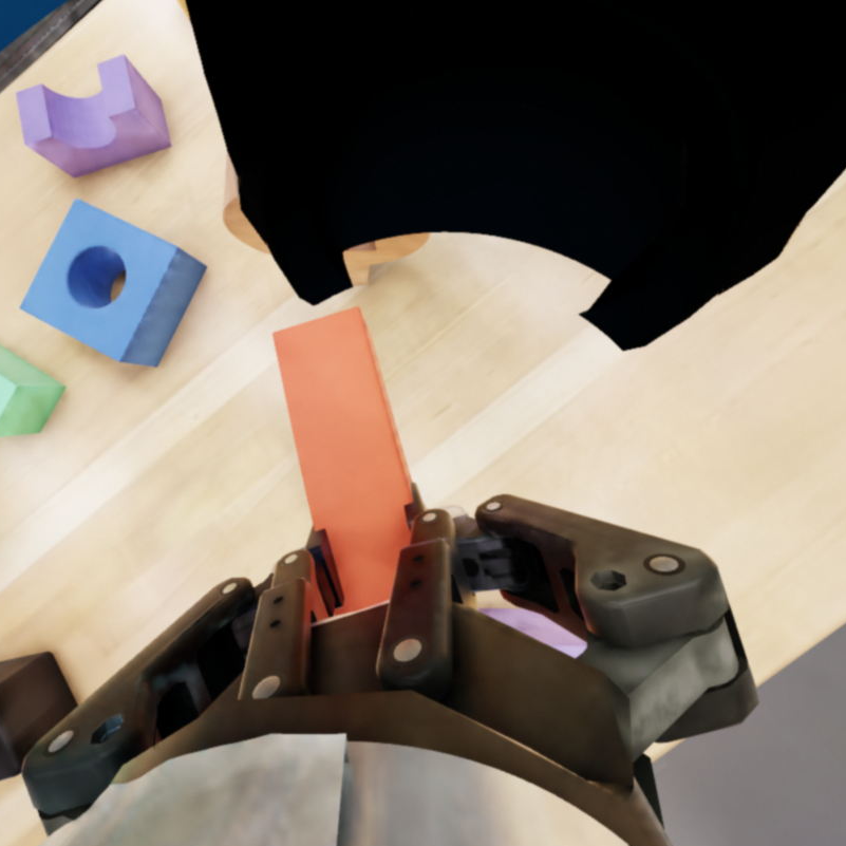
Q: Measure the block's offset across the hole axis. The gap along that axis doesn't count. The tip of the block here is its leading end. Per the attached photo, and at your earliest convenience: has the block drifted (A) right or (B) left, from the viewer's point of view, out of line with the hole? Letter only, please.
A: A

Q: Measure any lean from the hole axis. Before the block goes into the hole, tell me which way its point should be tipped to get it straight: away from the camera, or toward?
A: Toward

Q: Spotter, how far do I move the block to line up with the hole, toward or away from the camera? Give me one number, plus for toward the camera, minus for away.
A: +2 mm

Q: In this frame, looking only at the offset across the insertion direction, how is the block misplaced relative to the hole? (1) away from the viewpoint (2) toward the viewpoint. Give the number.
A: 1

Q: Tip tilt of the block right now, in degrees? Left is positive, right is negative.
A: +16.0°

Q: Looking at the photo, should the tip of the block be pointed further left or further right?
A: It should be pointed further right.
